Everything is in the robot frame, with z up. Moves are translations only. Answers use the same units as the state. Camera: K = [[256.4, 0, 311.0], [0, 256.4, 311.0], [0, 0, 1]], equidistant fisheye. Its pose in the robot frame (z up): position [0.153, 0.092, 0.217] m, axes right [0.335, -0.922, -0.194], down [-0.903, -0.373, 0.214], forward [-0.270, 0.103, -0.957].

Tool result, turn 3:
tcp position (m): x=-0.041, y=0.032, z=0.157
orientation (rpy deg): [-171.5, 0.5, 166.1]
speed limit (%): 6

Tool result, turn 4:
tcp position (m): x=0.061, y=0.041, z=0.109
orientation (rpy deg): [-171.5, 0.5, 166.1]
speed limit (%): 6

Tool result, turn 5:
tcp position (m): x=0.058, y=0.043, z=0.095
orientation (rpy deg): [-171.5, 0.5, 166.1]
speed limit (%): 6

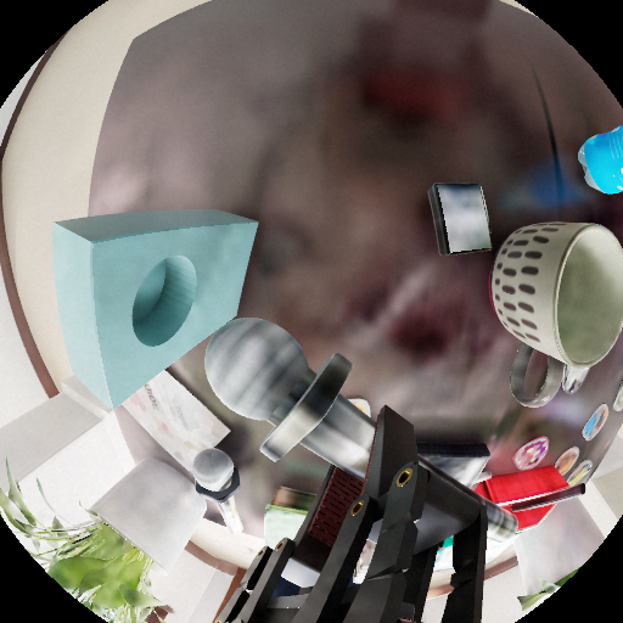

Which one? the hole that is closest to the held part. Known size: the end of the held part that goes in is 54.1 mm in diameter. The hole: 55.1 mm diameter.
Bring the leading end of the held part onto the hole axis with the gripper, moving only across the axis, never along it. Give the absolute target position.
x=0.069, y=0.043, z=0.109

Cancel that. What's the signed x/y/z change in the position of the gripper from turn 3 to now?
x=0.099, y=0.011, z=-0.062

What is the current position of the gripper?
x=0.058, y=0.043, z=0.095

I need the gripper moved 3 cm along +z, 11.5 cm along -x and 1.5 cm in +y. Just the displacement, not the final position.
x=-0.115, y=0.015, z=0.030
